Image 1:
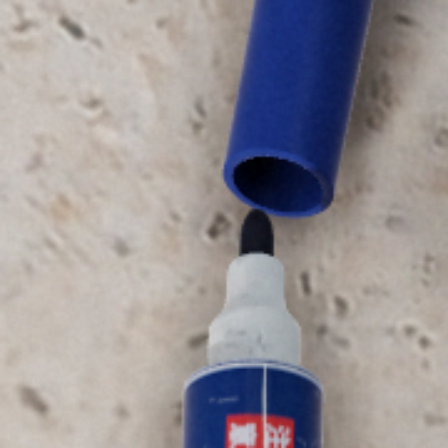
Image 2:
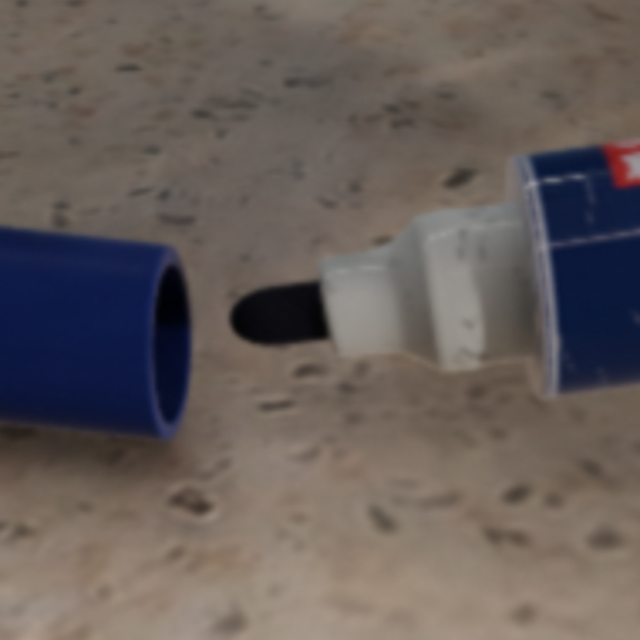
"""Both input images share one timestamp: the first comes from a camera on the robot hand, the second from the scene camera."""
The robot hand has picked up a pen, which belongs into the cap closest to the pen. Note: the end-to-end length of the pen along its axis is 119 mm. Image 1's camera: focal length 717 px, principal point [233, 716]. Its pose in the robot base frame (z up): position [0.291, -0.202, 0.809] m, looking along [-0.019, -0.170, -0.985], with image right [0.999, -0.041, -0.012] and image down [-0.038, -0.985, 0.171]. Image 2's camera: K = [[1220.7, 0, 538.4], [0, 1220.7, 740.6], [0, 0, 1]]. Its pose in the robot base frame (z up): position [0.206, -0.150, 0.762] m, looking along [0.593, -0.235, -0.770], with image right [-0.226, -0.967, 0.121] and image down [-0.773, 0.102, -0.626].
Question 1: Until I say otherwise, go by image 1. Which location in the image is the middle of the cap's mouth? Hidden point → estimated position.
[277, 187]
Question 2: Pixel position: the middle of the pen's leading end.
[257, 211]
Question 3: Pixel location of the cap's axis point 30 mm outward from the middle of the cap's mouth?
[233, 415]
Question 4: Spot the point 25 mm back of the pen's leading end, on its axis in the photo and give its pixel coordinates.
[253, 401]
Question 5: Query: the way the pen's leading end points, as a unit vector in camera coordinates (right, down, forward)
[0.02, -1.00, 0.00]
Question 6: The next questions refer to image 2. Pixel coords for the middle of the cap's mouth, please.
[172, 345]
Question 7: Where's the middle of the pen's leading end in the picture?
[229, 322]
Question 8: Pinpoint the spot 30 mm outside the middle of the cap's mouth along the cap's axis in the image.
[532, 383]
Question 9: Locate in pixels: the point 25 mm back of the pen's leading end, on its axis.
[539, 280]
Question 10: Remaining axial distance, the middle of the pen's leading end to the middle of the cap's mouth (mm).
5.3 mm
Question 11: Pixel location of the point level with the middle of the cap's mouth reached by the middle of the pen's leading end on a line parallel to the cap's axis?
[161, 315]
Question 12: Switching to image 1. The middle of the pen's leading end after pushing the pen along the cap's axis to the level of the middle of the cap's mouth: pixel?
[265, 166]
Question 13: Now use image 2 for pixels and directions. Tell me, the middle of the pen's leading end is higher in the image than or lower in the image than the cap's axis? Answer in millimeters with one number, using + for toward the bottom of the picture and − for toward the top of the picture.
-2.3
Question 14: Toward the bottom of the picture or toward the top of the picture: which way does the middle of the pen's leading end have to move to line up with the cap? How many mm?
down, 2.3 mm
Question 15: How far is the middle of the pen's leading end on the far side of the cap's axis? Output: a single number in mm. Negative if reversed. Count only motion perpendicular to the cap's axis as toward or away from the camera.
-3.7
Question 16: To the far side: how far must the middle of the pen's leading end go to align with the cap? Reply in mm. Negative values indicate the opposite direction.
3.7
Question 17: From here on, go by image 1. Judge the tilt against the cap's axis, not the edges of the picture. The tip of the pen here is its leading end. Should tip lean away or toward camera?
toward
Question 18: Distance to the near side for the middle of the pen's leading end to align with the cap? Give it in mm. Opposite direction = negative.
-3.8
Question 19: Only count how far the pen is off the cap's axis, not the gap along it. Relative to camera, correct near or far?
Far
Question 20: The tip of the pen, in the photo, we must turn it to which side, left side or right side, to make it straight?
right
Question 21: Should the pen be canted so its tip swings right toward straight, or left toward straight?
Right
